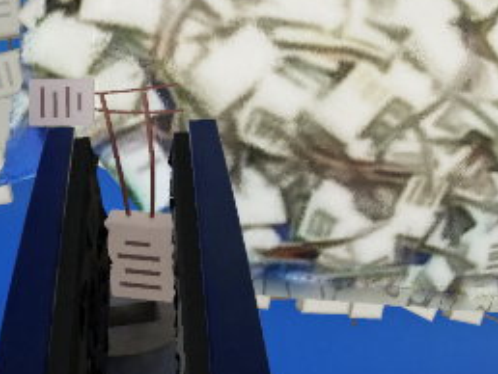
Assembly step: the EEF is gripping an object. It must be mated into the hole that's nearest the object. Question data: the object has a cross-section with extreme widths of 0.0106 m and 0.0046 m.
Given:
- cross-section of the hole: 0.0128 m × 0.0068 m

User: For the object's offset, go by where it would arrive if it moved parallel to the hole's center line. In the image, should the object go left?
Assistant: Yes
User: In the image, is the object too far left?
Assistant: No
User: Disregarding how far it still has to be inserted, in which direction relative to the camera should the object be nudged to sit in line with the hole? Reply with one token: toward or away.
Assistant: toward
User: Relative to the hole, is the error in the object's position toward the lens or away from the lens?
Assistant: Away from the lens
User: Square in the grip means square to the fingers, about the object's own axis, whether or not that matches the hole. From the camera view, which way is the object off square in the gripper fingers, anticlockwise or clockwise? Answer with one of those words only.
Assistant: clockwise
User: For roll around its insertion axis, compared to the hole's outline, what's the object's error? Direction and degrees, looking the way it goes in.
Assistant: Clockwise 23°
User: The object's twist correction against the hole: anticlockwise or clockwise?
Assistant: The twist correction is anticlockwise.
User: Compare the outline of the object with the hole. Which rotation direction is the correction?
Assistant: Counterclockwise
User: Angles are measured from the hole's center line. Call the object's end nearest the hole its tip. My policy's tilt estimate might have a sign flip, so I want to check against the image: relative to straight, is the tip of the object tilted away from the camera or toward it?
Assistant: The tip is tilted away from the camera.
